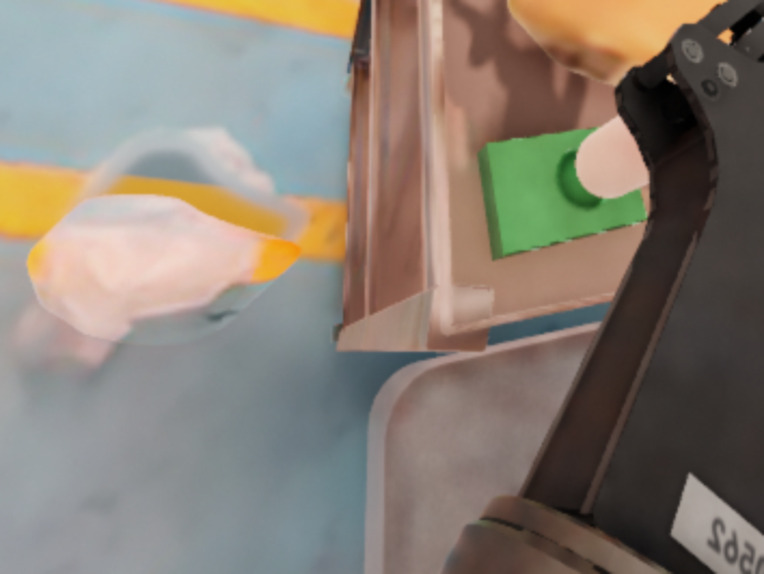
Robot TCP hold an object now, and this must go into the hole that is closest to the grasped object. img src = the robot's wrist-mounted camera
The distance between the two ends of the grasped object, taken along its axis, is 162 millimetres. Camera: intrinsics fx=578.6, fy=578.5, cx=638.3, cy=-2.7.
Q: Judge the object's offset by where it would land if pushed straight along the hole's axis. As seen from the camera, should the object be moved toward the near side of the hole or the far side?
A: far

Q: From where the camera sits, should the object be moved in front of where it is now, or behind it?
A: behind

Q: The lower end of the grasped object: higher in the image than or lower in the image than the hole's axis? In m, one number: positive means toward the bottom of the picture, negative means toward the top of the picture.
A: 0.0003

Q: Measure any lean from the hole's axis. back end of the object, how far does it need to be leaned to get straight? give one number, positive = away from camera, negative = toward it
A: -5°

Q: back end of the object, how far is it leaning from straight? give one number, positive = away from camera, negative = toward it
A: +5°

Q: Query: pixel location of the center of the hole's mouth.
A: (586, 175)

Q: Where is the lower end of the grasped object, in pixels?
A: (604, 165)

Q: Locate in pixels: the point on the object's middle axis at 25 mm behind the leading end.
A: (629, 151)

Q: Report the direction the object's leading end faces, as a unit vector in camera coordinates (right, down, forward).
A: [-0.52, 0.47, 0.71]

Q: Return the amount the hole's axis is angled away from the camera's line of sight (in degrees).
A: 26°

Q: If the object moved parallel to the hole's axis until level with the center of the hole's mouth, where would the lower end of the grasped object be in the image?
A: (571, 185)

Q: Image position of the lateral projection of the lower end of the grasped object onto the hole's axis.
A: (620, 155)
